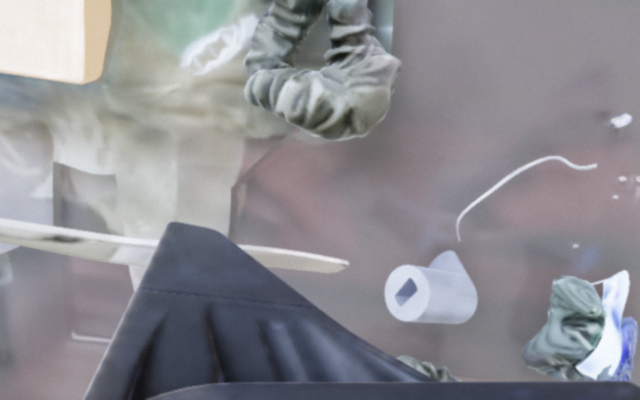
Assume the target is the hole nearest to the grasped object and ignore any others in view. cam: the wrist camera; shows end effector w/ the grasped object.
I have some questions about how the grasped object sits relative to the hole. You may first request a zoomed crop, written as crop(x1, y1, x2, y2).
crop(220, 160, 440, 380)
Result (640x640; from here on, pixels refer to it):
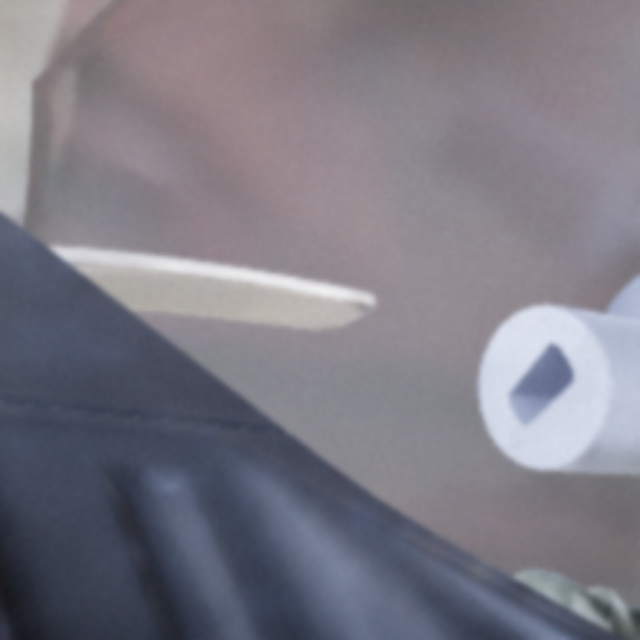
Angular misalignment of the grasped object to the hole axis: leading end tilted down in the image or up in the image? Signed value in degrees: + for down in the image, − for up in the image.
-1
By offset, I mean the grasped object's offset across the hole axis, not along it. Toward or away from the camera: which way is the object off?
Away from the camera
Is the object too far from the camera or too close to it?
Too far from the camera, by 2.6 mm.
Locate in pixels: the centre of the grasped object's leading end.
(361, 312)
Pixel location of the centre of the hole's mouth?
(540, 386)
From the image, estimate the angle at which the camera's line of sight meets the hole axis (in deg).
38
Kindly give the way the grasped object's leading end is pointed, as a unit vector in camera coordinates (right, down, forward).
[0.74, 0.18, 0.65]
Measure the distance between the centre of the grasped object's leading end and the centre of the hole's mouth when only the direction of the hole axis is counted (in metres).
0.0245
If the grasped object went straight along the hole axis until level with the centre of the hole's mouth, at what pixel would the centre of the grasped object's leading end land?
(525, 336)
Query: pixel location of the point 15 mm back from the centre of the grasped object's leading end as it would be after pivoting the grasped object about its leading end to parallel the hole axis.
(239, 294)
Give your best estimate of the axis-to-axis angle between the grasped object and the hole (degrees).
1
